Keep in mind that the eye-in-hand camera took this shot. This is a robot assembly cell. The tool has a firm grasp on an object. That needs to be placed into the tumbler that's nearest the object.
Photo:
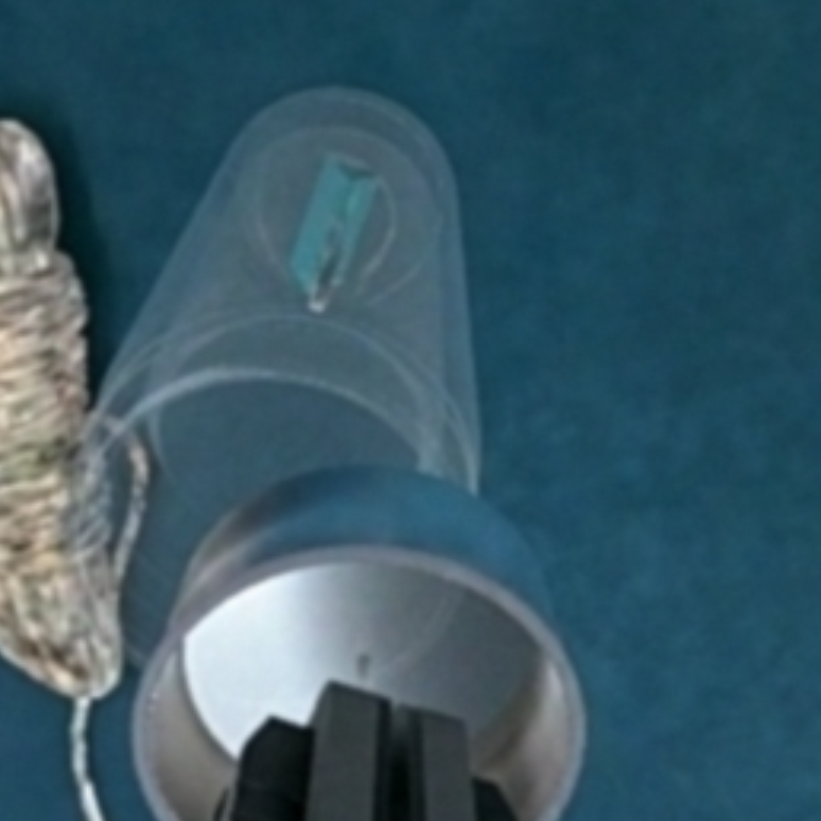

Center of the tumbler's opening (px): (269, 546)
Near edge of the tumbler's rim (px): (289, 381)
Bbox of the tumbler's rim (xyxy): [85, 383, 447, 695]
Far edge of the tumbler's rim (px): (251, 695)
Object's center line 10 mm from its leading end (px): (363, 679)
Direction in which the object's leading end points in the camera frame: [-0.05, -0.36, 0.93]
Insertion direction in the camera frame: [-0.03, -0.36, 0.93]
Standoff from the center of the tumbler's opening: 32 mm
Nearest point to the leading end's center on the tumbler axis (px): (243, 675)
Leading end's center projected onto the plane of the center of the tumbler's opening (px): (373, 506)
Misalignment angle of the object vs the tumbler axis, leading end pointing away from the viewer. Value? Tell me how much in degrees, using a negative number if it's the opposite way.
0
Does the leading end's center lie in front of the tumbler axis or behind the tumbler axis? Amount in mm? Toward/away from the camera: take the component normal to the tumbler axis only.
In front, 9 mm
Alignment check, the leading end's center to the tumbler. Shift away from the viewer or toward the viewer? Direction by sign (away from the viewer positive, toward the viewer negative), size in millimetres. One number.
9
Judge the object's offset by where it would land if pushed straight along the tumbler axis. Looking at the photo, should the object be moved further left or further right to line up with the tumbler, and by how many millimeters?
Further left, 15 mm
